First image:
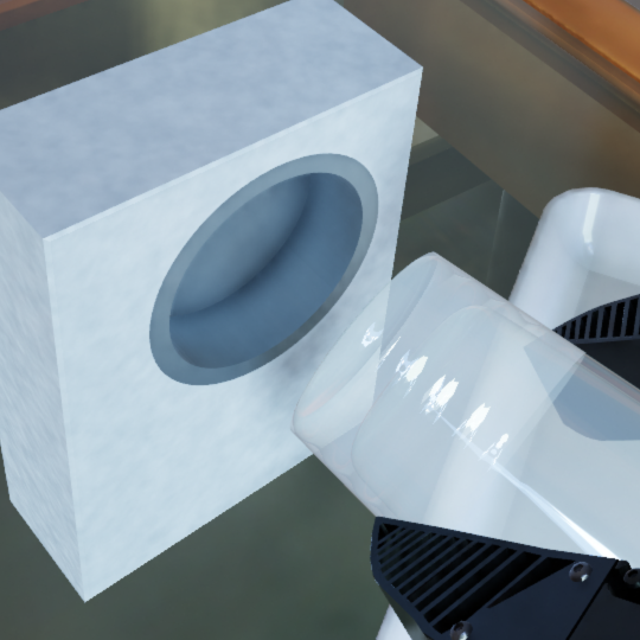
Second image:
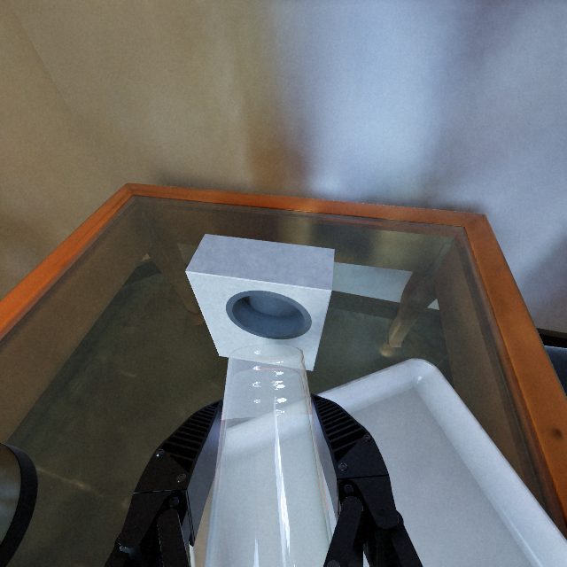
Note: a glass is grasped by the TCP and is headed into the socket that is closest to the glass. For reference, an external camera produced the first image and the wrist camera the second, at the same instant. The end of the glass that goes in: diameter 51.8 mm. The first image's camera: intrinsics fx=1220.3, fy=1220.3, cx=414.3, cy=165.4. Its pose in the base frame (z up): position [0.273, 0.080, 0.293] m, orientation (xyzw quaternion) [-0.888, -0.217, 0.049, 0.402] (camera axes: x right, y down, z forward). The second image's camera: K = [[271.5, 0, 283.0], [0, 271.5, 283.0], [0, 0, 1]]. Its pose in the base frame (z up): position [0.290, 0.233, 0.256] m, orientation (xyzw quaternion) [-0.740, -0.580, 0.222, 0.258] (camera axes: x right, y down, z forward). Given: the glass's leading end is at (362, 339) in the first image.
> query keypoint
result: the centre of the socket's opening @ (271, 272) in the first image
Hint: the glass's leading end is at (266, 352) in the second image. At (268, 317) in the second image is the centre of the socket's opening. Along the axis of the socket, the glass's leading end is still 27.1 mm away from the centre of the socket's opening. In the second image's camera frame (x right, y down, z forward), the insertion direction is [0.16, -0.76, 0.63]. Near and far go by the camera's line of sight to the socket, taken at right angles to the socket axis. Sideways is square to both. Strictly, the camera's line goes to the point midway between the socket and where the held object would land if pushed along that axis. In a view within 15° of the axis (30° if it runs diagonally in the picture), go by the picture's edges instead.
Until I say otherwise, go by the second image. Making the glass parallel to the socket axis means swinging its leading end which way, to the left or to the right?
right
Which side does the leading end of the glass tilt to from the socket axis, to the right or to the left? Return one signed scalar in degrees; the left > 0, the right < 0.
14
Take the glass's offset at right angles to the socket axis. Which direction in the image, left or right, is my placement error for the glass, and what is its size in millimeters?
Right, 4.2 mm
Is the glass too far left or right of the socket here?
right
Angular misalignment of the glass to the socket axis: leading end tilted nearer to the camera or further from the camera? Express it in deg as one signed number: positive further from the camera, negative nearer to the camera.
-10
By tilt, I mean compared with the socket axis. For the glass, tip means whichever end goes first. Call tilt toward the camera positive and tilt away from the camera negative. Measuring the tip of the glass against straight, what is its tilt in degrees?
+10°
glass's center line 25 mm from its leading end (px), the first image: (452, 413)
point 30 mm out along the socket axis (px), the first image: (356, 355)
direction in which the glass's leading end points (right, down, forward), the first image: [-0.77, -0.59, 0.23]
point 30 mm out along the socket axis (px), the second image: (259, 355)
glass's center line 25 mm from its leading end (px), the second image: (267, 392)
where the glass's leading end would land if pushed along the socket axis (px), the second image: (273, 318)
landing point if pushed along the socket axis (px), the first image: (285, 266)
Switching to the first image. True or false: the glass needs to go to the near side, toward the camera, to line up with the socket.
True
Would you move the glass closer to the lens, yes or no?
Yes
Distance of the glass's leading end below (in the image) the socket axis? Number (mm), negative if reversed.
-3.4
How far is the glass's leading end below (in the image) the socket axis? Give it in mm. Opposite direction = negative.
-3.4
